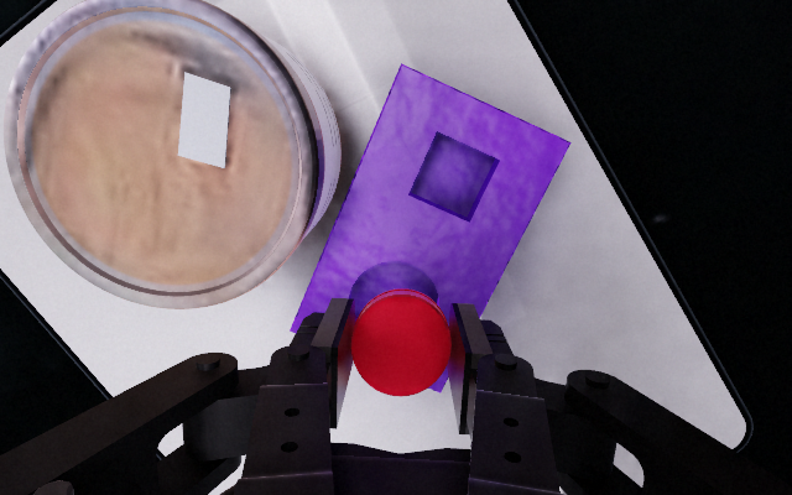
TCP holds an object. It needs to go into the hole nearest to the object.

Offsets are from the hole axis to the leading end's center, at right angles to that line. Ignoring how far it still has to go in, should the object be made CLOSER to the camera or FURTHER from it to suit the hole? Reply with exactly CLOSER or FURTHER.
CLOSER

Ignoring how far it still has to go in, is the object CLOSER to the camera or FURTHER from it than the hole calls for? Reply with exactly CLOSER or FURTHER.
FURTHER

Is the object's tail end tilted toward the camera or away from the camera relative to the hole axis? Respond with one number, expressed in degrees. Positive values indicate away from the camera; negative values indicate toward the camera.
-14.0

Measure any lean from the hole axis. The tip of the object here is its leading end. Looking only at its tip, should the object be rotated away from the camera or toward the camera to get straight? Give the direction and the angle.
Toward the camera, 14.0°
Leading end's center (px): [401, 336]
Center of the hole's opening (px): [393, 305]
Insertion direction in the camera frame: [0.03, -0.25, 0.97]
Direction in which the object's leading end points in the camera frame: [0.02, -0.01, 1.00]
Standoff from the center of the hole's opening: 22.4 mm
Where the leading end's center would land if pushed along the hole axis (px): [402, 310]
